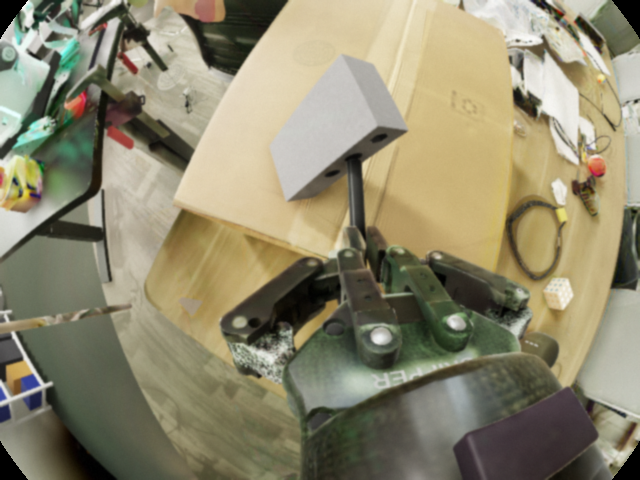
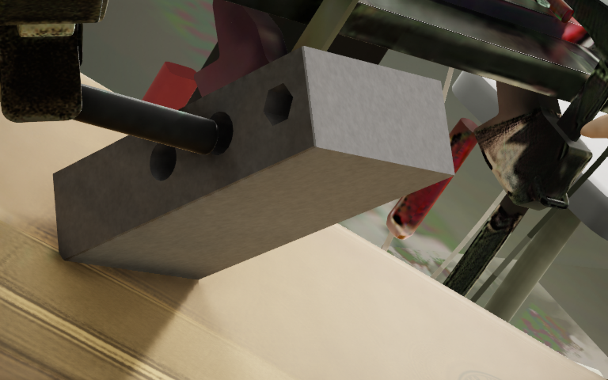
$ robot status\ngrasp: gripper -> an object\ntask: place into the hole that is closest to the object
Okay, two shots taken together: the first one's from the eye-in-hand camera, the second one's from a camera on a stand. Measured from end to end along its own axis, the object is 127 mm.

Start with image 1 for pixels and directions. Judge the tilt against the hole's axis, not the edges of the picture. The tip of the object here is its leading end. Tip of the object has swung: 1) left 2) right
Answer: 2

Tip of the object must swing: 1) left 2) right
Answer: 1

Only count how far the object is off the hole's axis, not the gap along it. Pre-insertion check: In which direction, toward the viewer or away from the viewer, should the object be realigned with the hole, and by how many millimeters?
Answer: Toward the viewer, 2.1 mm
